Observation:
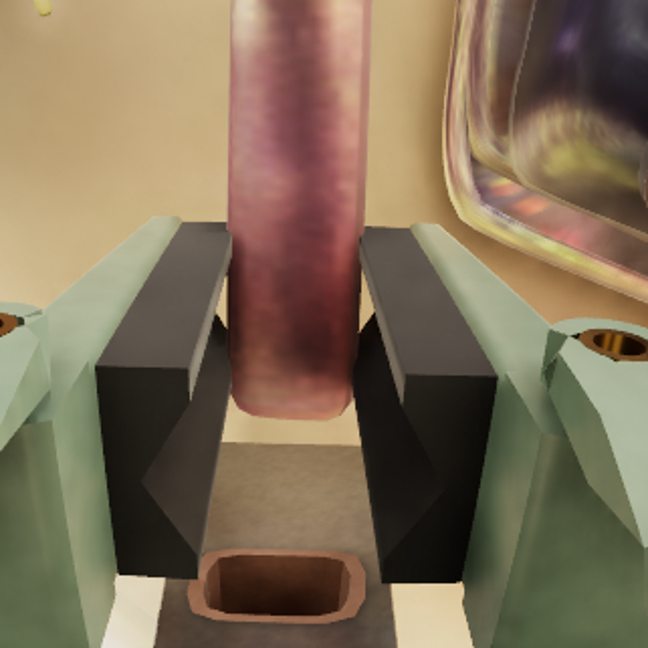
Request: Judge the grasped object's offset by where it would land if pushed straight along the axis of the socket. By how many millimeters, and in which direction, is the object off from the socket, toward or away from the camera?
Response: 15.7 mm away from the camera
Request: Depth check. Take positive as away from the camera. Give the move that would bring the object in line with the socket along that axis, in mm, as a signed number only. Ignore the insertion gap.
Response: -15.7
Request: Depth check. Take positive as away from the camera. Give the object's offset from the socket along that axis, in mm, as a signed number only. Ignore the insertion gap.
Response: +15.7
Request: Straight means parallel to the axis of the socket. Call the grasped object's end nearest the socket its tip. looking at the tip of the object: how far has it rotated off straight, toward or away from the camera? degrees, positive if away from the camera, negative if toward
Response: -14°
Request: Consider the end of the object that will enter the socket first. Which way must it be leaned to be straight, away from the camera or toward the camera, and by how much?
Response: Away from the camera, 14°
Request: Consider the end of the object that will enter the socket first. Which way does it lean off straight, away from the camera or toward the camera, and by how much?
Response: Toward the camera, 14°
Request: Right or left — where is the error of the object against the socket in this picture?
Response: Right
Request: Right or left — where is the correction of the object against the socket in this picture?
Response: Left
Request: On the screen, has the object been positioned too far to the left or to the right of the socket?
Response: It has been positioned too far to the right.
